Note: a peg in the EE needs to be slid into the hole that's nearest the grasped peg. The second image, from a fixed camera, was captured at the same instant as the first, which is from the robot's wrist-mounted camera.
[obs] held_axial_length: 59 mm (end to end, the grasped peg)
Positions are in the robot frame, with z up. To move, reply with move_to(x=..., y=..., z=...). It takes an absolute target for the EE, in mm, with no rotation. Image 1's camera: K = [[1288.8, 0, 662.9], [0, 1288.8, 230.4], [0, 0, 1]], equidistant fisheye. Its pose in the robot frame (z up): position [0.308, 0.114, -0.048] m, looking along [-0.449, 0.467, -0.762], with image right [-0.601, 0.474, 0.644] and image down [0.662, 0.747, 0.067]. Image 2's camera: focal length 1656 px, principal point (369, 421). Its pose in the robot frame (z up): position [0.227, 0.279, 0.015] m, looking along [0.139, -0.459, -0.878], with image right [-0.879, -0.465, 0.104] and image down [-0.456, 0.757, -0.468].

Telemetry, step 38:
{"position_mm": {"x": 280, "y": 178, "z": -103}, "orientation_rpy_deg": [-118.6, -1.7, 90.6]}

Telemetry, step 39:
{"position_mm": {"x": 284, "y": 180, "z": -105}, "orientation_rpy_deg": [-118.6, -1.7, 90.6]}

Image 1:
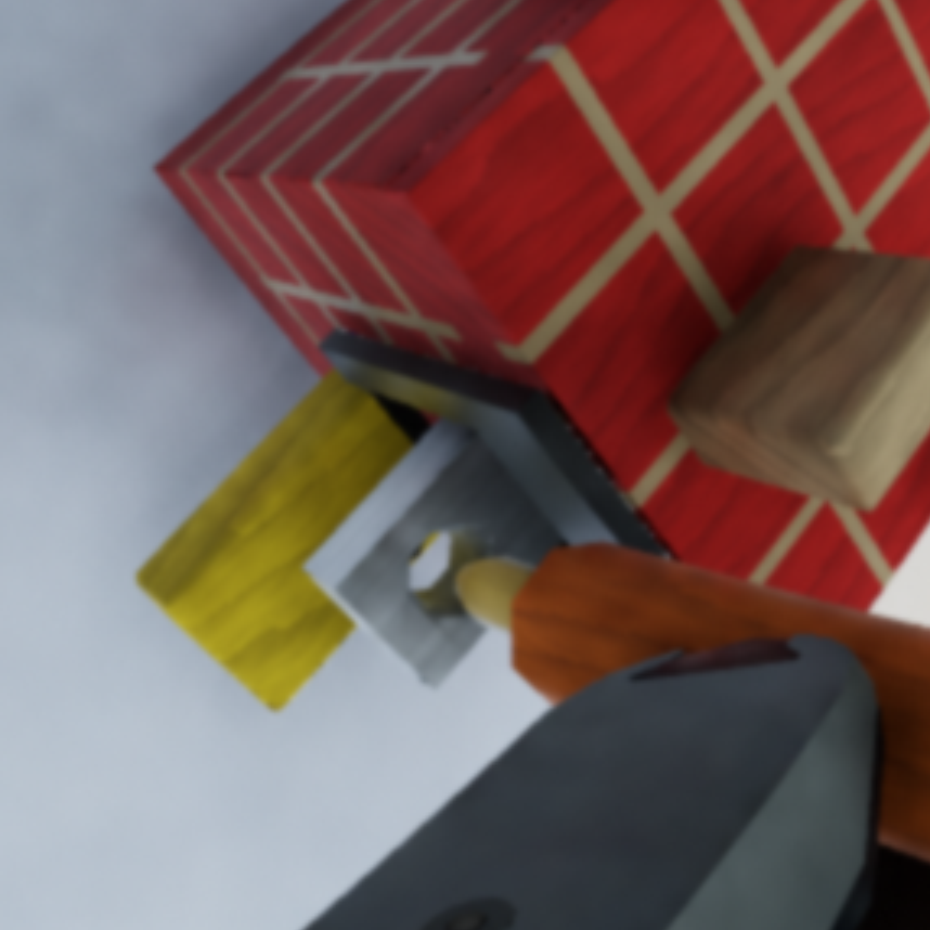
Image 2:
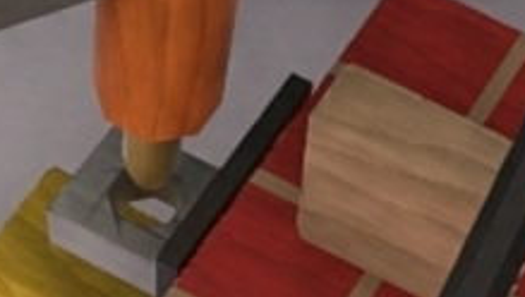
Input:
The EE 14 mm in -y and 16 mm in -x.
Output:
move_to(x=268, y=166, z=-105)
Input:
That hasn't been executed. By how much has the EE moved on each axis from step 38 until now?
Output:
{"x": 4, "y": 2, "z": -2}
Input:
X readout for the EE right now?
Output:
284 mm
